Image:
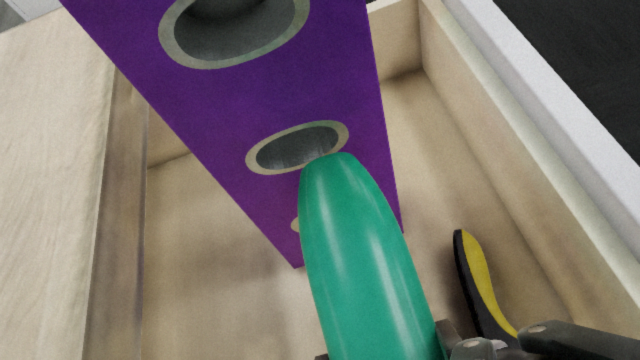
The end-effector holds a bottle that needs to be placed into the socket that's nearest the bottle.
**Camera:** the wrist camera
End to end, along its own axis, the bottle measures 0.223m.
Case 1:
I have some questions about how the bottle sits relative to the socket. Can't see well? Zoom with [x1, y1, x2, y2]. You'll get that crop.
[190, 0, 550, 360]
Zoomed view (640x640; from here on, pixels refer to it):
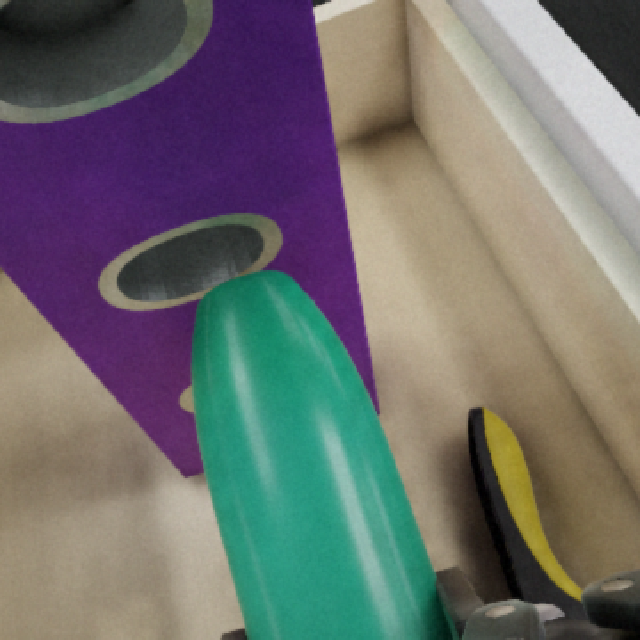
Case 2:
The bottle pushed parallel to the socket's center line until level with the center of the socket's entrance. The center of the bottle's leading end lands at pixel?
[232, 256]
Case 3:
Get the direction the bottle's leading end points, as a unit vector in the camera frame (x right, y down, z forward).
[-0.25, -0.87, 0.42]
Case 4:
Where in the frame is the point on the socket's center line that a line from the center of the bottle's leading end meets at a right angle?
[198, 292]
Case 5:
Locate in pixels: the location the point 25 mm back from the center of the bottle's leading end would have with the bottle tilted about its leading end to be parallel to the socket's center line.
[263, 356]
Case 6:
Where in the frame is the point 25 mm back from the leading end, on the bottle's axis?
[265, 363]
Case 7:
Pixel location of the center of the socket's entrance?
[190, 264]
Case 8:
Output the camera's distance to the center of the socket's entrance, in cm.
20.3 cm
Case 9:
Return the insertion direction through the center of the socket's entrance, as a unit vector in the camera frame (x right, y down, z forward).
[-0.23, -0.79, 0.57]
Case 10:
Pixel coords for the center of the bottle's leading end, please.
[241, 283]
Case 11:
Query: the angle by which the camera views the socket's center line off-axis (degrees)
50
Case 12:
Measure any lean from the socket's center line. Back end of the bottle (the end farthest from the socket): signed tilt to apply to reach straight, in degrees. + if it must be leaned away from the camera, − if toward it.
-10°
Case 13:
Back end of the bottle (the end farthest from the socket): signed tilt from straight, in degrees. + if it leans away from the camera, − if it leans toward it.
10°
